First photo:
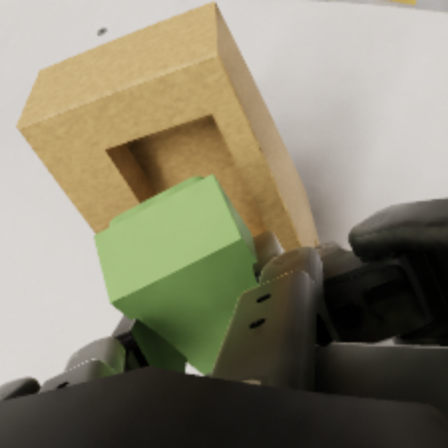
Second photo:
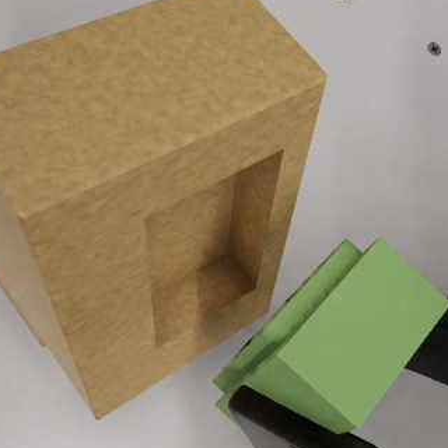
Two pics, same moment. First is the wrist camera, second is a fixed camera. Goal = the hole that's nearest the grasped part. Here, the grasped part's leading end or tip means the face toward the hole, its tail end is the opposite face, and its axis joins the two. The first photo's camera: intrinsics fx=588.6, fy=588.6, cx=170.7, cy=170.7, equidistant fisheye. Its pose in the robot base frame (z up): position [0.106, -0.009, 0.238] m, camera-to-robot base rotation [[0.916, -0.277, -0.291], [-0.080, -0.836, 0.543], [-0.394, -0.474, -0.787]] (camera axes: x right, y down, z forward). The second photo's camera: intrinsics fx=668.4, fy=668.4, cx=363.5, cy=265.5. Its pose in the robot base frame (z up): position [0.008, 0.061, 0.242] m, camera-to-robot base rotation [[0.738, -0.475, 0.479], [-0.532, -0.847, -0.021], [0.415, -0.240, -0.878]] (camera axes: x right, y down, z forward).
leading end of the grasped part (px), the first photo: (196, 251)
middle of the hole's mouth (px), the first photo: (201, 210)
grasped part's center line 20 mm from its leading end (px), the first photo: (219, 311)
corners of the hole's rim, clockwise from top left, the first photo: (104, 149), (211, 113), (282, 260), (192, 283)
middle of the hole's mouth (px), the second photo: (212, 261)
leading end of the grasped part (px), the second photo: (270, 318)
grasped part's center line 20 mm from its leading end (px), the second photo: (336, 377)
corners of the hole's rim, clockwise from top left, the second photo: (143, 218), (283, 148), (255, 288), (156, 349)
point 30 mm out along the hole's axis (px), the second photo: (288, 357)
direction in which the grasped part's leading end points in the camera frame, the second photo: [-0.73, -0.68, -0.06]
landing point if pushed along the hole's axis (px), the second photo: (216, 248)
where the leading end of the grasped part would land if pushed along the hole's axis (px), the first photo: (197, 198)

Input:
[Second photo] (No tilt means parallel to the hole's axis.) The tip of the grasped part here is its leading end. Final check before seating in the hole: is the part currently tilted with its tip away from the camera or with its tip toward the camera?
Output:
It is tilted with its tip 16° toward the camera.

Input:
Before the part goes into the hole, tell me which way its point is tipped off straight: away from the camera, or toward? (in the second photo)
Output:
Toward

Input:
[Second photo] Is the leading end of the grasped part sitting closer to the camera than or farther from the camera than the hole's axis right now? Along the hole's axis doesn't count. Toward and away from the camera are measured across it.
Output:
closer

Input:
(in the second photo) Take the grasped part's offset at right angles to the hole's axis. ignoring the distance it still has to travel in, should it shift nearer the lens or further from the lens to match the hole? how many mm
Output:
further from the lens, 4.5 mm

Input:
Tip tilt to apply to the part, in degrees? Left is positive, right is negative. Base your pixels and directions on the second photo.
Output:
-9°

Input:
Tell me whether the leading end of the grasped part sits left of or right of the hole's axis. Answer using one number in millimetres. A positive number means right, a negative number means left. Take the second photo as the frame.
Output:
+2.5

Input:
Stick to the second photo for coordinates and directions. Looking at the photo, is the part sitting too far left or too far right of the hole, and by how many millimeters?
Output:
Too far right, 2.5 mm

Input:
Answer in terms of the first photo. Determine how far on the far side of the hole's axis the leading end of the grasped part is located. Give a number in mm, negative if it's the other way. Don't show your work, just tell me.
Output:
-5.0
